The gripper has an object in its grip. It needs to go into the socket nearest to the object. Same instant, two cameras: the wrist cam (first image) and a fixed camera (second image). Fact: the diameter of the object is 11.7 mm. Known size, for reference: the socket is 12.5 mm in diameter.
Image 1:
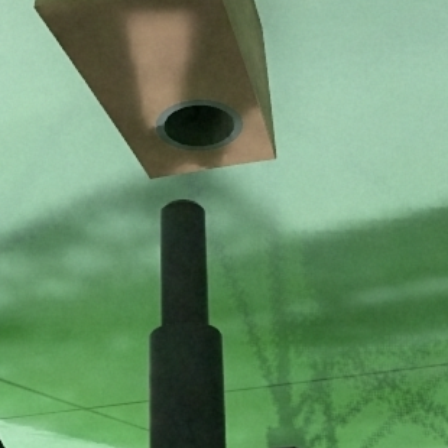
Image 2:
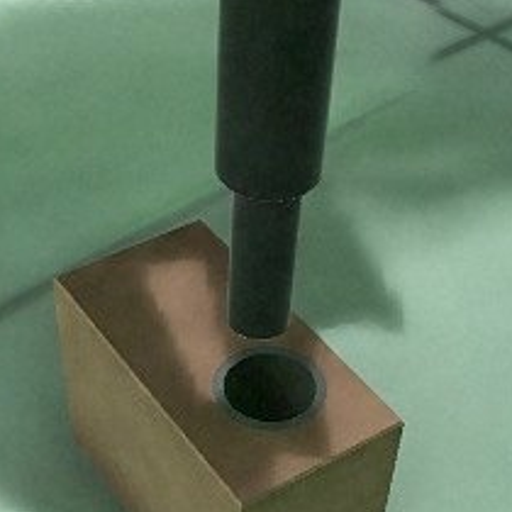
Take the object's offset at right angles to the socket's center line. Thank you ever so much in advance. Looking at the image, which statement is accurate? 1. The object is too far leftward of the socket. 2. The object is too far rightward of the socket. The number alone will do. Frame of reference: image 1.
1
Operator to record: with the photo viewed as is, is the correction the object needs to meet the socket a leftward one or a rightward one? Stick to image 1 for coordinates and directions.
Rightward
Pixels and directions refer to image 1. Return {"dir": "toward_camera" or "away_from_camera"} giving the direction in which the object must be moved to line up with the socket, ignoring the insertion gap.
{"dir": "toward_camera"}
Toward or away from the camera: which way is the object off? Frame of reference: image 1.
Away from the camera
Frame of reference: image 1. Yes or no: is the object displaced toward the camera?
No
